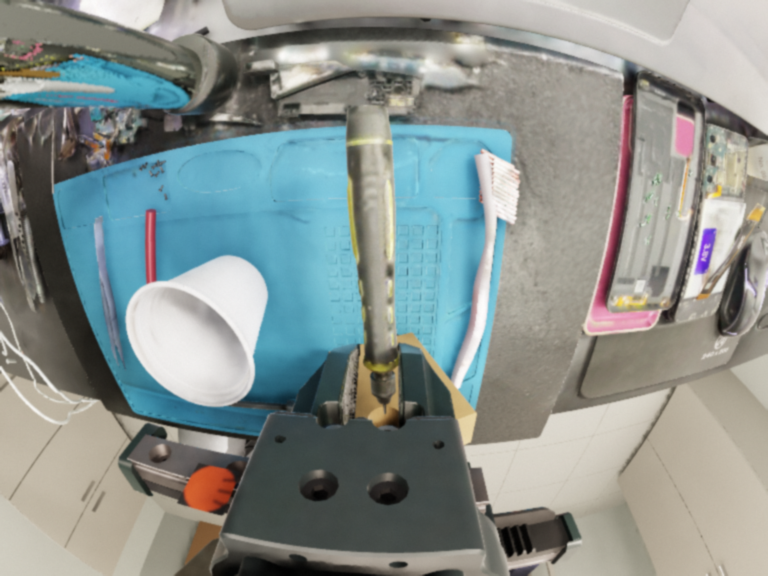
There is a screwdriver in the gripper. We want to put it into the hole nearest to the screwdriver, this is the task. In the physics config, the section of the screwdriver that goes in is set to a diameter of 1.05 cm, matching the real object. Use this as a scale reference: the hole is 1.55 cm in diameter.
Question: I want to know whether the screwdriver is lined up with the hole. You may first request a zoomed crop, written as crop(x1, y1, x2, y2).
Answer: crop(310, 330, 450, 470)
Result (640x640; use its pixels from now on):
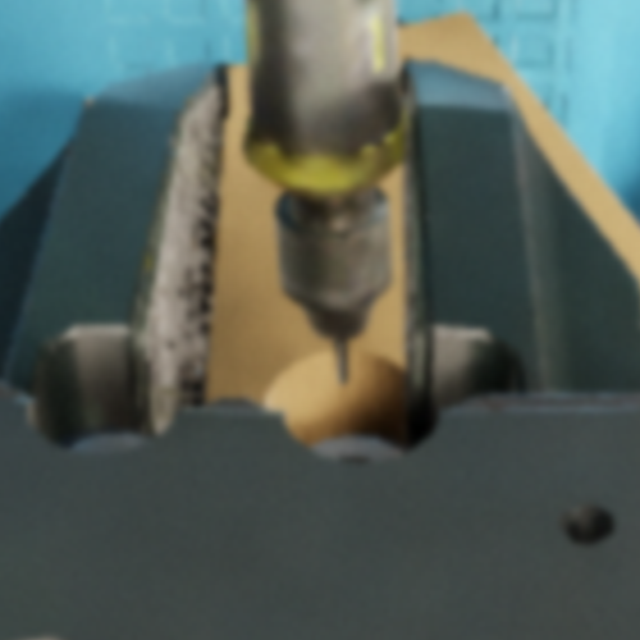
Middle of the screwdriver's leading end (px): (343, 382)
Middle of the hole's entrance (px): (343, 405)
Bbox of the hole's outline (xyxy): [265, 350, 421, 464]
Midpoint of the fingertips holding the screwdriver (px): (331, 82)
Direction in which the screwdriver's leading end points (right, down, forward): [0.05, 0.95, 0.31]
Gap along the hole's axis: 3.6 mm
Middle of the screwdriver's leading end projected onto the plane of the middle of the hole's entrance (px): (344, 406)
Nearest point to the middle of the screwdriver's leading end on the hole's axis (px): (341, 381)

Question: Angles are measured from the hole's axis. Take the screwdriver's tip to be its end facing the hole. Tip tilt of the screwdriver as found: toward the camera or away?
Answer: As found, the tip is tilted 7.9° toward the camera.

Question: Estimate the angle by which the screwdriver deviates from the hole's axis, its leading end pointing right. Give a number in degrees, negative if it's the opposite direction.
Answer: 0.1
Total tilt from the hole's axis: 7.9°
